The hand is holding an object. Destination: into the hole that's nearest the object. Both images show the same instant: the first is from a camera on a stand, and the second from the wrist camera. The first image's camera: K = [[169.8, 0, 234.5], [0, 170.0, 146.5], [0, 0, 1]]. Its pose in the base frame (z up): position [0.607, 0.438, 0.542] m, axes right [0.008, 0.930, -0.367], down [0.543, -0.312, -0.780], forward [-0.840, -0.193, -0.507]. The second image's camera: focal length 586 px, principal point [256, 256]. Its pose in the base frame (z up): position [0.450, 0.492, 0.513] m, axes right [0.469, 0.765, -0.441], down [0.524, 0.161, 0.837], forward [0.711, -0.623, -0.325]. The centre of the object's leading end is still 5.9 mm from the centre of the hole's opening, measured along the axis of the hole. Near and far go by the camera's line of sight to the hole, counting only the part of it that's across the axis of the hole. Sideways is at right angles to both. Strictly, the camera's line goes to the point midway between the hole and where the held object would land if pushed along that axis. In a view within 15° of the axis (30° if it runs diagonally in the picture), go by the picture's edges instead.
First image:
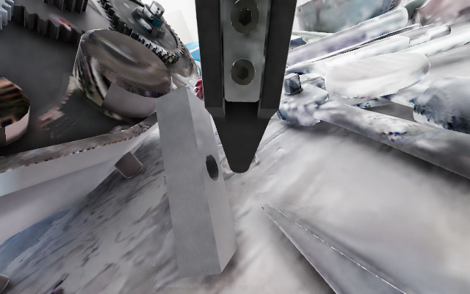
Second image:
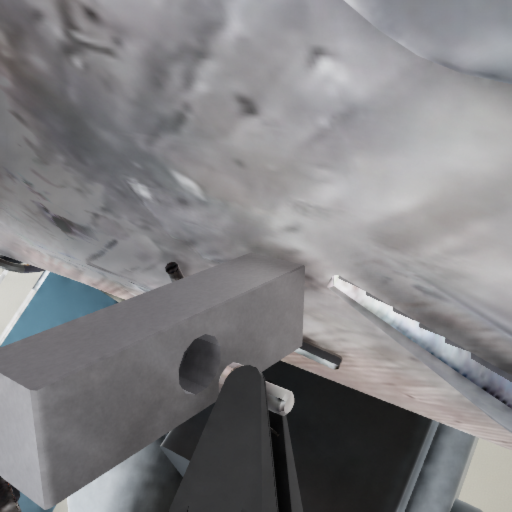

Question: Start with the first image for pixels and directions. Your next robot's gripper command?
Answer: It's lined up and straight, so guide it straight in.
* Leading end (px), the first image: [223, 166]
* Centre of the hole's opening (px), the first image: [212, 167]
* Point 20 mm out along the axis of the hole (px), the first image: [252, 156]
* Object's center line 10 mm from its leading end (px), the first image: [243, 160]
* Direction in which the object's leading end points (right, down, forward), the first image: [-0.93, 0.27, 0.26]
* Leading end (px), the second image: [225, 377]
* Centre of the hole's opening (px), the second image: [200, 364]
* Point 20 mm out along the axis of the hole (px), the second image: [278, 396]
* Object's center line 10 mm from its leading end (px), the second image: [264, 394]
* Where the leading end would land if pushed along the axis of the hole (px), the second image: [203, 368]
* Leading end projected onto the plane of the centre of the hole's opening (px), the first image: [211, 169]
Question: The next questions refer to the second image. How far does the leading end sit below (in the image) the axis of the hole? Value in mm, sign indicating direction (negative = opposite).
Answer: +0.6
